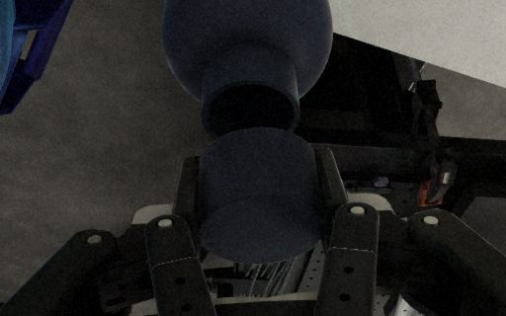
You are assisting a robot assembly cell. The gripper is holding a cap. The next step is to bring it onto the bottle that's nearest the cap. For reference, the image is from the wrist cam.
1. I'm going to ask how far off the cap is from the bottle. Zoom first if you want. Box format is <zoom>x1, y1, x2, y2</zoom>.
<zoom>80, 30, 340, 290</zoom>
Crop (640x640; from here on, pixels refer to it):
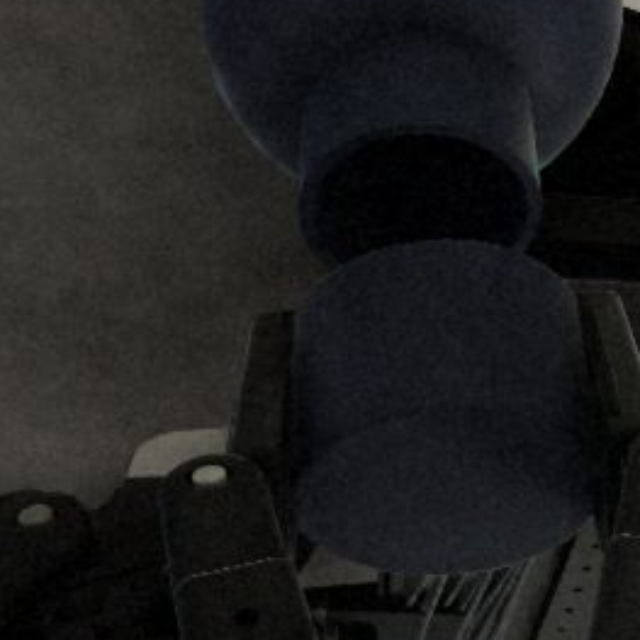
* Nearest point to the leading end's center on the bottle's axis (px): (423, 305)
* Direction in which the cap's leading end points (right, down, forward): [-0.05, -0.77, 0.63]
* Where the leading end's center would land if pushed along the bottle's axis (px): (432, 244)
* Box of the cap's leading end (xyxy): [290, 235, 582, 418]
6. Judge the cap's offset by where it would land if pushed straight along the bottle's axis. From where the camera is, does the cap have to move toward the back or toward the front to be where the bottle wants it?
front
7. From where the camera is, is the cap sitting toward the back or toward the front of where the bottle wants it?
back
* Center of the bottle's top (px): (420, 214)
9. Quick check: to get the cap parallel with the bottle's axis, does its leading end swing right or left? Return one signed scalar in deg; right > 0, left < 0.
1
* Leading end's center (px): (436, 334)
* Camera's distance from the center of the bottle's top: 20.1 cm
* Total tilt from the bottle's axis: 1°
